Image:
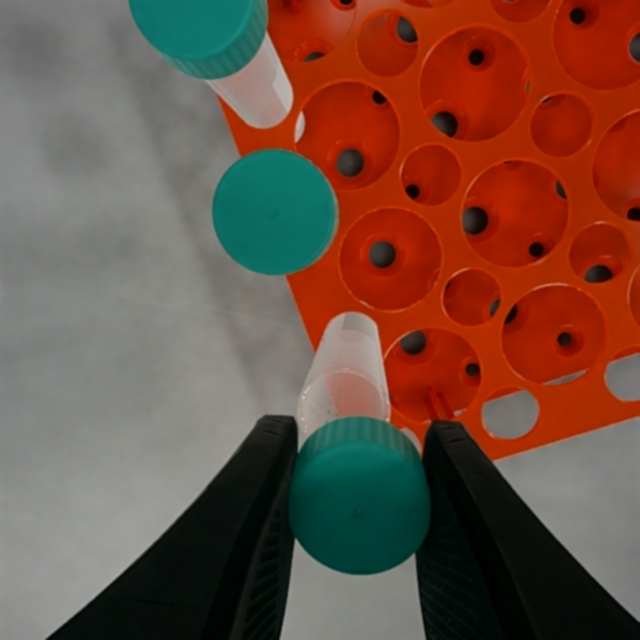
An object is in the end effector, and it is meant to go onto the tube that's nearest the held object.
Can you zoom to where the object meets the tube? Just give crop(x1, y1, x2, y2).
crop(170, 230, 510, 570)
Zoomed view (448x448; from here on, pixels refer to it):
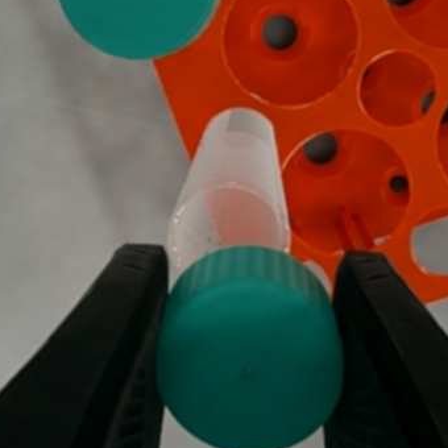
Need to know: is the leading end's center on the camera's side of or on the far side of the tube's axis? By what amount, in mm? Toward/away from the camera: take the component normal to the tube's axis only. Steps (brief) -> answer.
Leading end at (248, 326), tube at (228, 239)
Gap along the axis ≈ 8.4 mm
Pushed straight on, it lands at (248, 298)
Its miss has a component of 57.4 px away from the camera
Scale that way ≈ 7.01 px/mm
Offset = 57.4 / 7.01 = 8.2 mm
=> 8.2 mm to the far side
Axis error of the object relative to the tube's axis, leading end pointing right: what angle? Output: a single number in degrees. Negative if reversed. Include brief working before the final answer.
Leading end at (248, 326)
10 mm back along its center line: (248, 368)
If it were straight, that would be at (248, 368)
The difference has a component of 0.4 px left
At about 9.15 px/mm, that's 0.4 / 9.15 = 0.0 mm
Its rear end leans asin(0.0 / 10) = 0° that way
=> 0
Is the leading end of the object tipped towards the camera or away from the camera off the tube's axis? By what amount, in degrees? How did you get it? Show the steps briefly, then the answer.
Leading end at (248, 326)
10 mm back along its center line: (248, 368)
If it were straight, that would be at (248, 368)
The difference has a component of 0.1 px away from the camera
At about 8.45 px/mm, that's 0.1 / 8.45 = 0.0 mm
Its rear end leans asin(0.0 / 10) = 0° that way
=> 0 deg
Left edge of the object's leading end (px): (162, 321)
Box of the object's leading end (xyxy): [163, 243, 336, 405]
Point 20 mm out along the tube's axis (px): (222, 302)
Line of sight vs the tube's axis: 19 deg
